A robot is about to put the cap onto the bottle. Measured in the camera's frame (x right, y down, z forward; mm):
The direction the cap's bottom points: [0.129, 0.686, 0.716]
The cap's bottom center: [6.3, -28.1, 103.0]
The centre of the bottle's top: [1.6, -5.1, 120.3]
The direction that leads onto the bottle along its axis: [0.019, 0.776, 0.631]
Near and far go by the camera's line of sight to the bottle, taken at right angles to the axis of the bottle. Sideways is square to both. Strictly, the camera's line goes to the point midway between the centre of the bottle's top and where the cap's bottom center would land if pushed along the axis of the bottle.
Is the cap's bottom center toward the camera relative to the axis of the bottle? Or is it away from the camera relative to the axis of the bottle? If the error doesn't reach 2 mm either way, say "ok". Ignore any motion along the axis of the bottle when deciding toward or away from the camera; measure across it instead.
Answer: ok
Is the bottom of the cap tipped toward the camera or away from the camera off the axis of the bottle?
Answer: Away
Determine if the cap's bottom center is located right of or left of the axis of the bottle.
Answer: Right
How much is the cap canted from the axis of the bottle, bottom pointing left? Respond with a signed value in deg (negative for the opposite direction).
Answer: -6.1
